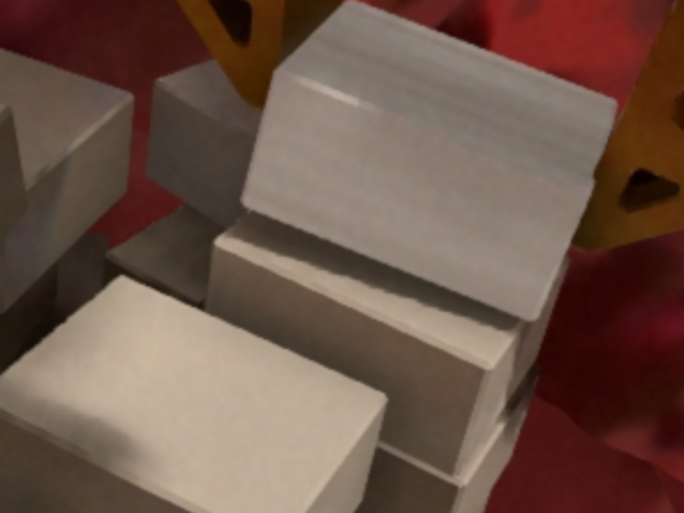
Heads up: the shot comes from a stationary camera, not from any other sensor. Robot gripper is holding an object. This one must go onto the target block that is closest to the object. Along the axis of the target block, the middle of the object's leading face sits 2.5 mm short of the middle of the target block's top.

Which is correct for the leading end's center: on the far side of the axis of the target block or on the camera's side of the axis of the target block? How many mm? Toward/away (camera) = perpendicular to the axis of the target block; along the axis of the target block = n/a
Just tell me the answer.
Far side, 3.8 mm
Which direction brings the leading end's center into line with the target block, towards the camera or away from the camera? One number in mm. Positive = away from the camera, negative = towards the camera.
-3.8
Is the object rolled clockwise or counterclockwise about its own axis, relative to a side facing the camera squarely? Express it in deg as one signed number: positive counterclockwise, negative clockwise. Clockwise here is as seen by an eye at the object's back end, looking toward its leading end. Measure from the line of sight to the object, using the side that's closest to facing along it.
-5
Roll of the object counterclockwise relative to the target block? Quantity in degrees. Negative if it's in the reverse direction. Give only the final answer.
10
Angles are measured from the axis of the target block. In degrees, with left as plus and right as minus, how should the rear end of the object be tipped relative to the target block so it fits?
+5°
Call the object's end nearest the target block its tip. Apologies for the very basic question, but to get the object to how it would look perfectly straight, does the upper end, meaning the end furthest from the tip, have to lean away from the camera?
No
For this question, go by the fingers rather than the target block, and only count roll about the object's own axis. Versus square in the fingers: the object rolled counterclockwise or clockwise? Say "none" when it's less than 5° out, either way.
none
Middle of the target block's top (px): x=398, y=246
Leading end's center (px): x=414, y=213
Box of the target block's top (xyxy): [208, 146, 574, 369]
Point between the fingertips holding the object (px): x=428, y=168
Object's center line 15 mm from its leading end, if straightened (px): x=440, y=104
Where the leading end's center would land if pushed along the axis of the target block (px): x=409, y=230
